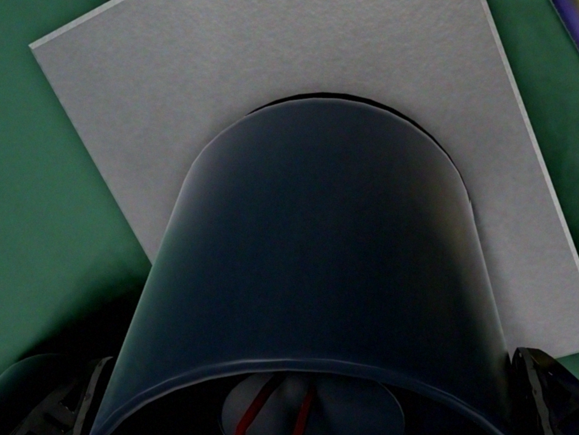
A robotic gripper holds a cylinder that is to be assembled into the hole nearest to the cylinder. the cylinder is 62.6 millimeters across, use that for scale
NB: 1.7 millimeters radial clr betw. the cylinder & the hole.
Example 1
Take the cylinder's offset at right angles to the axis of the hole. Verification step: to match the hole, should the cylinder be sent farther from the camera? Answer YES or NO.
YES

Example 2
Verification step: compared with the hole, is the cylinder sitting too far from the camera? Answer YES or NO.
NO
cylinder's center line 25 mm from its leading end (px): [318, 302]
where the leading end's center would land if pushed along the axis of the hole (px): [327, 212]
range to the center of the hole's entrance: 15.7 cm
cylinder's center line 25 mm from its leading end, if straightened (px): [302, 277]
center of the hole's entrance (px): [327, 234]

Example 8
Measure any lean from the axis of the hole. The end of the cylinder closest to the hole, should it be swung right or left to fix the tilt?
It should be swung right.

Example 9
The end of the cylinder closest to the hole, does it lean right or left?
It leans left.
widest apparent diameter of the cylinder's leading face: 284 px
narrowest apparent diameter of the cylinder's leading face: 230 px
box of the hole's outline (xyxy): [191, 92, 474, 355]

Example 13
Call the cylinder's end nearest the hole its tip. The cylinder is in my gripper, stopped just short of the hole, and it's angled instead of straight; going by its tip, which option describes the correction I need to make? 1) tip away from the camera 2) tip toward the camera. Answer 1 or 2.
1
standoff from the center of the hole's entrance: 7.3 mm
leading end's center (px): [322, 224]
